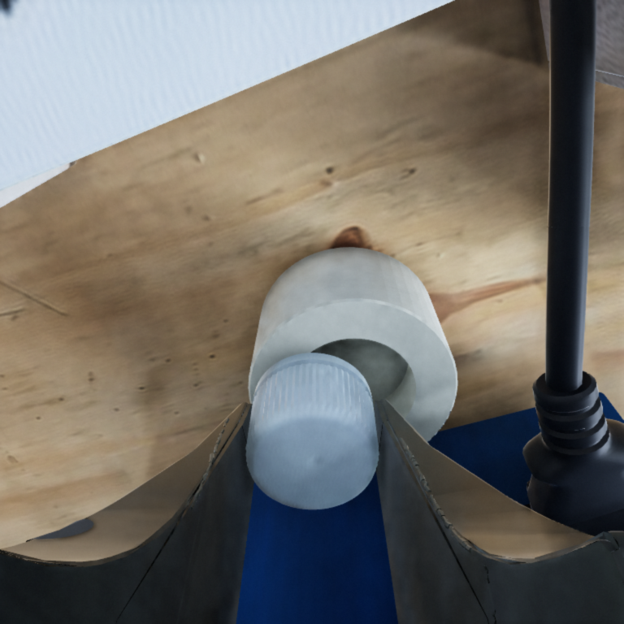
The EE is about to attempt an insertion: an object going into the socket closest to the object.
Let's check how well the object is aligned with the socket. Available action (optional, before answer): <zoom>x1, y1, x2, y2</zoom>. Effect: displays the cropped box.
<zoom>150, 270, 470, 590</zoom>
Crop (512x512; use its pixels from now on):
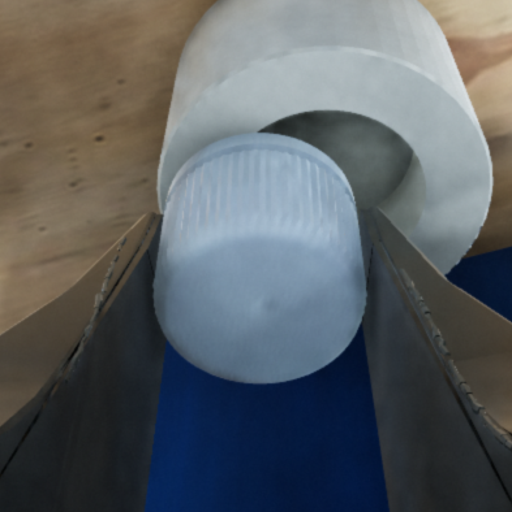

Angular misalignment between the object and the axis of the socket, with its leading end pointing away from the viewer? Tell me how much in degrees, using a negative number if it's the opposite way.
1

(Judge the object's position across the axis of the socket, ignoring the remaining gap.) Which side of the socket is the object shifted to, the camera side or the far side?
The far side, 2.5 mm.

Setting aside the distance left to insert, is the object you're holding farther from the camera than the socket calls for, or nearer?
Farther
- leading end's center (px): (260, 213)
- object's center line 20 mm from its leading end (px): (259, 294)
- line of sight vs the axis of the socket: 36°

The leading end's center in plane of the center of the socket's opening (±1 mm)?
yes
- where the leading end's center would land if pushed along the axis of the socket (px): (260, 211)
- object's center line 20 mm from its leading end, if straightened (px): (259, 296)
